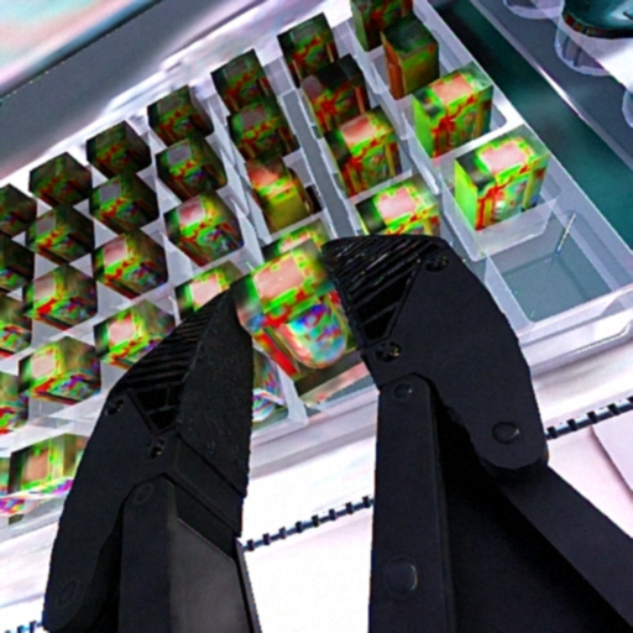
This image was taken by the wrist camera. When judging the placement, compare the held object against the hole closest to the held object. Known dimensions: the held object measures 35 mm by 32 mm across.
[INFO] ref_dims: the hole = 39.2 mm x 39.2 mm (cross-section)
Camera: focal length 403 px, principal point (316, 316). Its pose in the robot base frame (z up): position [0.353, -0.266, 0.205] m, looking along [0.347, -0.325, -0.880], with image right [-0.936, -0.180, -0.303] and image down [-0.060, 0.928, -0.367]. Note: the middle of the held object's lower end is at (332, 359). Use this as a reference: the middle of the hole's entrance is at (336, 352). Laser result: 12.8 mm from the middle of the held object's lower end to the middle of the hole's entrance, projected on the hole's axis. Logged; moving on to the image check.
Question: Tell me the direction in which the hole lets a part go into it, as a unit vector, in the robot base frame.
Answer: [0.00, 0.00, -1.00]
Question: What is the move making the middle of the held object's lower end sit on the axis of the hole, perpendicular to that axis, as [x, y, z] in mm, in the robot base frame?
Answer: [3.2, -6.6, 0.0]
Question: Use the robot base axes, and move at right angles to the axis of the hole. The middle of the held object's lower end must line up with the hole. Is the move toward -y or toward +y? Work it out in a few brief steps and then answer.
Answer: Move to the right ≈ -1.9 mm, along [-0.98, -0.19, 0.00]
Move toward the bottom of the picture ≈ -7.1 mm, along [-0.19, 0.98, 0.00]
y: -1.9 × -0.19 + -7.1 × 0.98 = -6.6 mm
Final answer: -y
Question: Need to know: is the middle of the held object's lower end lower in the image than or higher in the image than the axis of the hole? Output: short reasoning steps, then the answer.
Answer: Bottom at (332, 359), hole at (336, 352)
Gap along the axis ≈ 12.8 mm
Pushed straight in, it lands at (340, 367)
Its miss has a component of 15.4 px toward the bottom of the picture
Scale that way ≈ 2.17 px/mm
Offset = 15.4 / 2.17 = 7.1 mm
Final answer: lower
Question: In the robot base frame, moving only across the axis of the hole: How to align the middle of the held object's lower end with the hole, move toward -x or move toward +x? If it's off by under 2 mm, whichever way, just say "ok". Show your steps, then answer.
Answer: Move to the right ≈ -1.9 mm, along [-0.98, -0.19, 0.00]
Move toward the bottom of the picture ≈ -7.1 mm, along [-0.19, 0.98, 0.00]
x: -1.9 × -0.98 + -7.1 × -0.19 = 3.2 mm
Final answer: +x
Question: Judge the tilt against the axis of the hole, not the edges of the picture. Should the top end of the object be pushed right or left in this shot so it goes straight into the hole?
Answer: Right.
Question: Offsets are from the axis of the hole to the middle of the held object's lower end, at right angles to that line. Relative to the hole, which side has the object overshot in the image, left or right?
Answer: Right
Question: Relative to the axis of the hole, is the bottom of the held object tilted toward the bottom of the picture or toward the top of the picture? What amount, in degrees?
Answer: down, 14°
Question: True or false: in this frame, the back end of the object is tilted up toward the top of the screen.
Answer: True
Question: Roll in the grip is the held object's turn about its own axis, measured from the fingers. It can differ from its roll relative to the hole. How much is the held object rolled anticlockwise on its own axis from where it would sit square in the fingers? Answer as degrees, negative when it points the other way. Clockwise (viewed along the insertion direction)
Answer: 8
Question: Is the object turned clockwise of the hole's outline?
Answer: No.
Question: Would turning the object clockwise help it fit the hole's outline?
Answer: Yes.
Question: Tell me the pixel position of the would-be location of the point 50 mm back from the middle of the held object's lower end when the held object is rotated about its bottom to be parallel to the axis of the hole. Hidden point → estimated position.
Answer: (288, 314)
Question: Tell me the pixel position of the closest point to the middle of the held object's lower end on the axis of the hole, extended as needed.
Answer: (328, 343)
